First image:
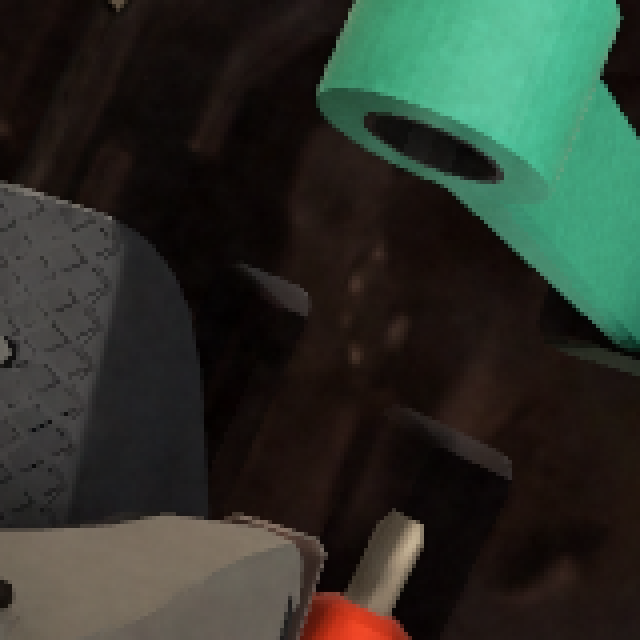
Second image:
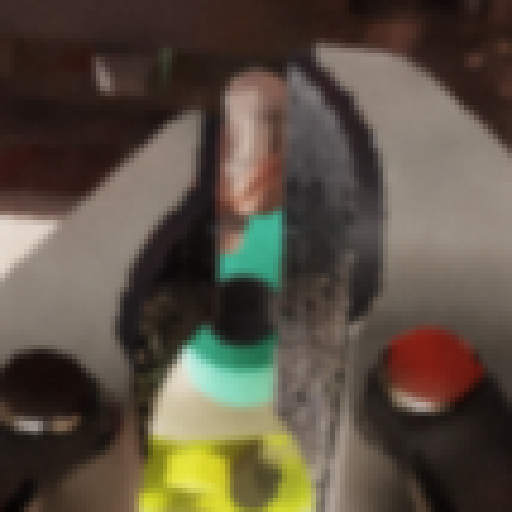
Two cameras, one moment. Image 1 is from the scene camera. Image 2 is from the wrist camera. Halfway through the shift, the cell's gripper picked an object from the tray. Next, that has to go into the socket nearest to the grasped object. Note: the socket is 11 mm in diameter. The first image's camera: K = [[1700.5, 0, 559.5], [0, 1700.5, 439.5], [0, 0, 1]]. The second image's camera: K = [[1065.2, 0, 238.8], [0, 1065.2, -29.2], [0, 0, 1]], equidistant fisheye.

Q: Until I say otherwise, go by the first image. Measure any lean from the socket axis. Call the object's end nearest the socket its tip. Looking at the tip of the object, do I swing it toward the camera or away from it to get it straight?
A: Away
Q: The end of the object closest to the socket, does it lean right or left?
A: It leans left.
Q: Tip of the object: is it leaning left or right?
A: Left.
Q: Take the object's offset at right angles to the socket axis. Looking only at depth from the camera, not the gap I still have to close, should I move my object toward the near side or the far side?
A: Toward the near side.
